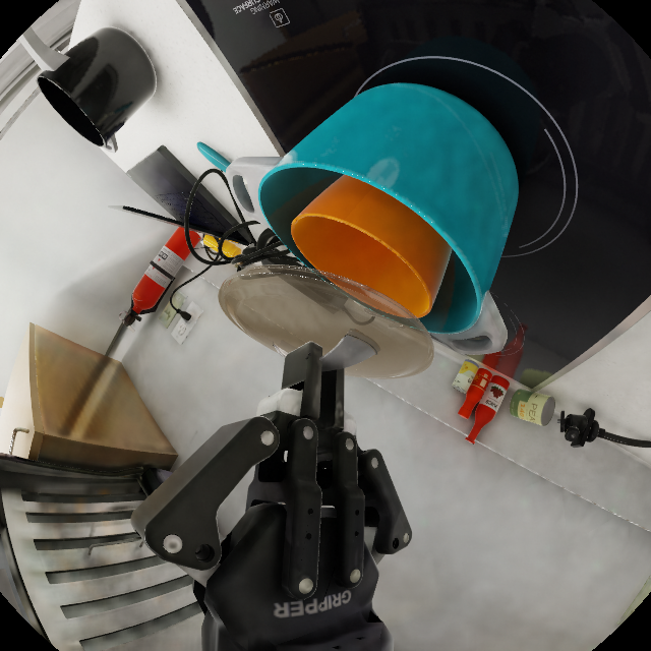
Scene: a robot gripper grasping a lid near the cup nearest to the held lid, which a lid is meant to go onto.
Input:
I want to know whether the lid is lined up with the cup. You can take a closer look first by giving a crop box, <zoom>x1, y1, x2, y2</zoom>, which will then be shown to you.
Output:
<zoom>140, 110, 520, 490</zoom>
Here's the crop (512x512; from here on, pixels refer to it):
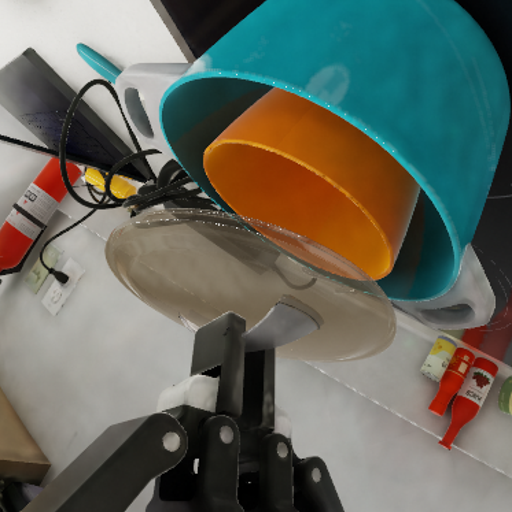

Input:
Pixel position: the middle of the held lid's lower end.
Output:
(247, 298)

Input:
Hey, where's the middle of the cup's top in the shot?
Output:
(292, 218)

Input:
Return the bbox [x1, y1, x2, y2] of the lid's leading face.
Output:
[112, 208, 394, 351]

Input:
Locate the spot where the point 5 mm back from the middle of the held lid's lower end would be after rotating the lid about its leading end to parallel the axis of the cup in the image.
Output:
(240, 309)

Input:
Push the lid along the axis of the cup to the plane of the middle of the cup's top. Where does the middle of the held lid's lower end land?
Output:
(289, 235)

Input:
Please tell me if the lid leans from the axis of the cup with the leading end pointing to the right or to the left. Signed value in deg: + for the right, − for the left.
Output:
-14.3

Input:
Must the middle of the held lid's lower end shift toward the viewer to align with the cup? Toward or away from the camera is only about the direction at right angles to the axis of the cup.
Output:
yes

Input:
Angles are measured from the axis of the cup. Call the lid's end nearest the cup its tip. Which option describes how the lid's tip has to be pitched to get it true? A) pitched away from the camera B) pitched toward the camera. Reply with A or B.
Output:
B

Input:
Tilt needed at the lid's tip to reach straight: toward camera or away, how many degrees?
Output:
Toward, 14.9°

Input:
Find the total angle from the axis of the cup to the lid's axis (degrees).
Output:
20.6
